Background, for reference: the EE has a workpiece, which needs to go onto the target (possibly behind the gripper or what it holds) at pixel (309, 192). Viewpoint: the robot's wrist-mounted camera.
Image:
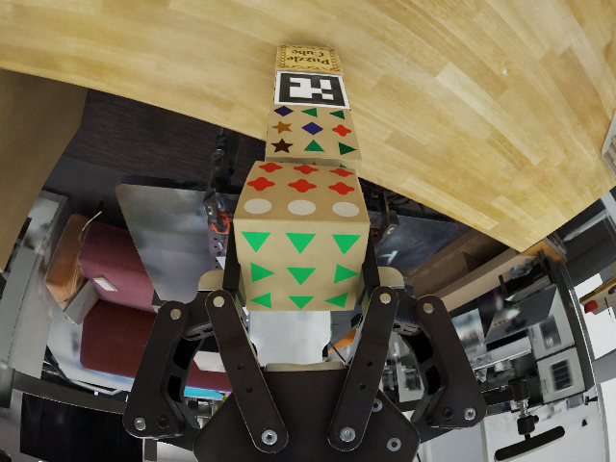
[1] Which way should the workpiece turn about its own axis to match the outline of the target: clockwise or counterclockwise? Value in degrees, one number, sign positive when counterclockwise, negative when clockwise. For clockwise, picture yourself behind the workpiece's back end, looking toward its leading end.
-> 1.2
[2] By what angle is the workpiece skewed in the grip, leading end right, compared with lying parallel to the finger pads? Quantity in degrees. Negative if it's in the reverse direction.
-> 0.3
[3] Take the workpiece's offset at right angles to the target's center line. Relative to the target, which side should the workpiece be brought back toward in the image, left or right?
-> Right
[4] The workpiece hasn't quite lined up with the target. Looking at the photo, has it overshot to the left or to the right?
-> It has overshot to the left.
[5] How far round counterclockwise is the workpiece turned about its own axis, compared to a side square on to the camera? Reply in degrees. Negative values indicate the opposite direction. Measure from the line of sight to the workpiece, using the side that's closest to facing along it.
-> -6.9
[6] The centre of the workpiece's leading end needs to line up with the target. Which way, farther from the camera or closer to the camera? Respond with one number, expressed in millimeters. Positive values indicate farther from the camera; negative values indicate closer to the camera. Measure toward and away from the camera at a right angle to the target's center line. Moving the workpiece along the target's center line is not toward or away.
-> 3.6
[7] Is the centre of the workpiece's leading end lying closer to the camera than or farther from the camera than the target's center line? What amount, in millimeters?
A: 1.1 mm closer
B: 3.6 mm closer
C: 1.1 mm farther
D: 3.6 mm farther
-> B
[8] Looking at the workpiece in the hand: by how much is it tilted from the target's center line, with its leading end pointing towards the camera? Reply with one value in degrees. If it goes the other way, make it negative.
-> -19.1
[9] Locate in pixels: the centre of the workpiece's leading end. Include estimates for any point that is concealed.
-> [300, 206]
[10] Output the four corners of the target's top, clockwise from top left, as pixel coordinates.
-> [264, 156], [363, 161], [345, 220], [265, 218]
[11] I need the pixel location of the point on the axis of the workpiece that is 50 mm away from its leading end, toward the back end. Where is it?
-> [302, 263]
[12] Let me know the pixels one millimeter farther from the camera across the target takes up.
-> 1.1
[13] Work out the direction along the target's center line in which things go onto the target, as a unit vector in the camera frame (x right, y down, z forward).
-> [-0.04, -0.82, 0.57]
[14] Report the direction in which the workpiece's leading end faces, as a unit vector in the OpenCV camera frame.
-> [-0.04, -0.59, 0.81]
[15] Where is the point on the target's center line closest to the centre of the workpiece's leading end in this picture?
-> [310, 210]
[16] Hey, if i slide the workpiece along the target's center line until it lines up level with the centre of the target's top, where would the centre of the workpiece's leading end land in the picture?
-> [299, 188]
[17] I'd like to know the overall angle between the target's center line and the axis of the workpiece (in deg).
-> 19.2°
